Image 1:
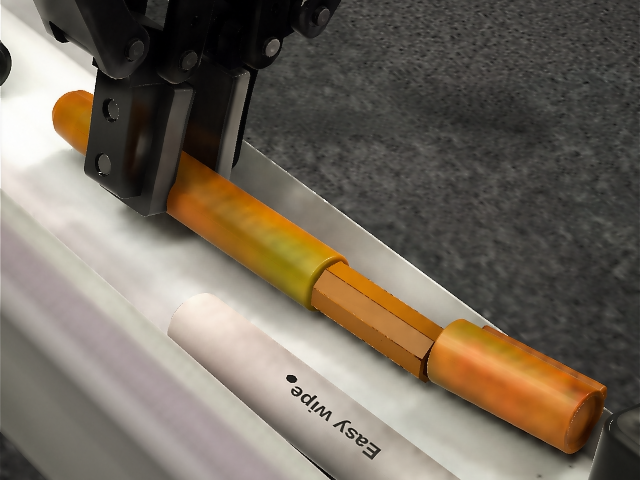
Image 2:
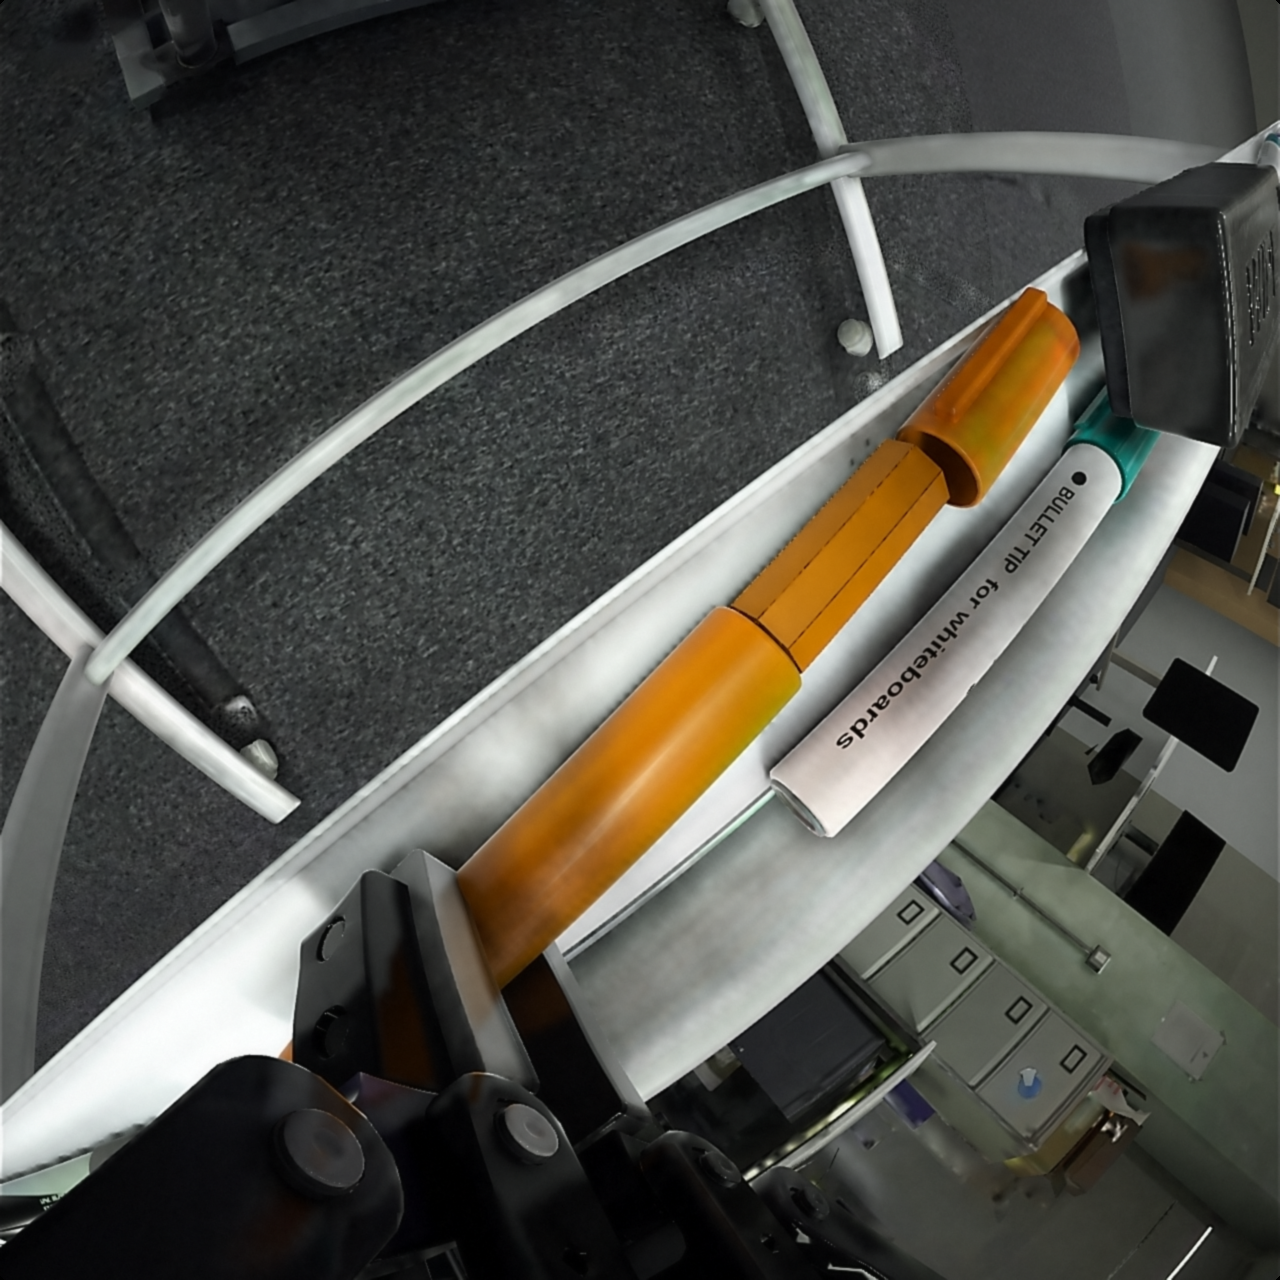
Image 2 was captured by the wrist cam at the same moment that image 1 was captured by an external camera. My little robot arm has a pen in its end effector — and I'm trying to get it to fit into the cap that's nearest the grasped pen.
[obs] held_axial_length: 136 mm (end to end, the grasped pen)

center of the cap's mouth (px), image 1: x=447, y=350
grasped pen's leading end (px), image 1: x=438, y=358
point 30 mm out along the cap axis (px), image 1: x=349, y=297
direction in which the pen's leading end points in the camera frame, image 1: [0.71, 0.46, -0.53]
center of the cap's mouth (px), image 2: x=936, y=469
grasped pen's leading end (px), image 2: x=911, y=474
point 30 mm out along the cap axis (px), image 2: x=813, y=614
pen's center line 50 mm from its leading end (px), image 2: x=688, y=721
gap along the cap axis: 2.3 mm
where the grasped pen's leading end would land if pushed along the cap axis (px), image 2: x=919, y=465
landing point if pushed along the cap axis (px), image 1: x=445, y=362

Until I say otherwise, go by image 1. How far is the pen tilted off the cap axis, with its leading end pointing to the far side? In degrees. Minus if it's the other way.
-1

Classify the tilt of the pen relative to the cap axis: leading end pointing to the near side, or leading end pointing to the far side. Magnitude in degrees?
near side, 1°

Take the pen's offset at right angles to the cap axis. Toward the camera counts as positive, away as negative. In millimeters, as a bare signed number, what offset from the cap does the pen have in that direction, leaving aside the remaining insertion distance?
-2.0

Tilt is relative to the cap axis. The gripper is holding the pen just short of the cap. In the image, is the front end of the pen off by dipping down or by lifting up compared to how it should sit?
down

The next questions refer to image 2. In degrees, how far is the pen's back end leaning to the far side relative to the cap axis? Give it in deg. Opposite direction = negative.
-5
